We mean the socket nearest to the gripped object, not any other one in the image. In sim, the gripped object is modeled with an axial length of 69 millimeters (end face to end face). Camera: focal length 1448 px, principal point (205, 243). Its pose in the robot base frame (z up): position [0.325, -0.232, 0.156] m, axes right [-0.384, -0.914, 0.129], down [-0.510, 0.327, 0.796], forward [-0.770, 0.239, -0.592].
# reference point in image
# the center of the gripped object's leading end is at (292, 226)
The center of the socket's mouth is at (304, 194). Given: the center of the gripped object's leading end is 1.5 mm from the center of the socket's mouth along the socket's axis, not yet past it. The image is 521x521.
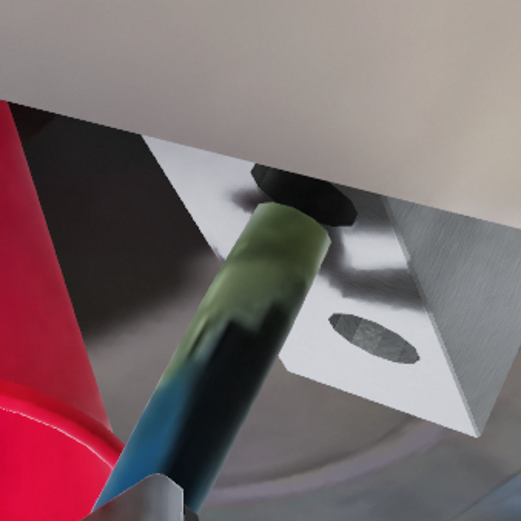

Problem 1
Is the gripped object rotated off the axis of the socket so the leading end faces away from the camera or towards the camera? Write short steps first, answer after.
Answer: Leading end at (292, 226)
30 mm back along its center line: (175, 452)
If it were straight, that would be at (174, 456)
The difference has a component of 3.4 px towards the camera
At about 1.84 px/mm, that's 3.4 / 1.84 = 1.8 mm
Its back end leans asin(1.8 / 30) = 3° that way, so its leading end points away from the camera
=> Away
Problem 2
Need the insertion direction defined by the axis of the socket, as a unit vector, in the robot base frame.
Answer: [0.00, -0.60, -0.80]
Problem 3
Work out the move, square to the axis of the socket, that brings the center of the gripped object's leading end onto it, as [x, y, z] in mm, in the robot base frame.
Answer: [5.6, -2.4, 1.8]
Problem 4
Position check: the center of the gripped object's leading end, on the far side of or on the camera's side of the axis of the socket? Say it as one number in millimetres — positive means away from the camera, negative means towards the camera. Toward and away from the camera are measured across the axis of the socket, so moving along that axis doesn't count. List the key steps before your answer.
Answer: Leading end at (292, 226), socket at (304, 194)
Gap along the axis ≈ 1.5 mm
Pushed straight in, it lands at (298, 215)
Its miss has a component of 21.2 px away from the camera
Scale that way ≈ 3.36 px/mm
Offset = 21.2 / 3.36 = 6.3 mm
=> 6.3
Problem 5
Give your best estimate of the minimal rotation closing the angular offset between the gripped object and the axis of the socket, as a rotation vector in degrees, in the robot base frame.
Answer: [-2, -2, 2]
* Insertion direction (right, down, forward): [0.45, -0.83, 0.33]
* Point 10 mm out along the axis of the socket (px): (265, 270)
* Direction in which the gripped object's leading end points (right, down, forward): [0.44, -0.81, 0.39]
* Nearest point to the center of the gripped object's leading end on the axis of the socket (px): (298, 205)
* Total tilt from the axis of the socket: 4°
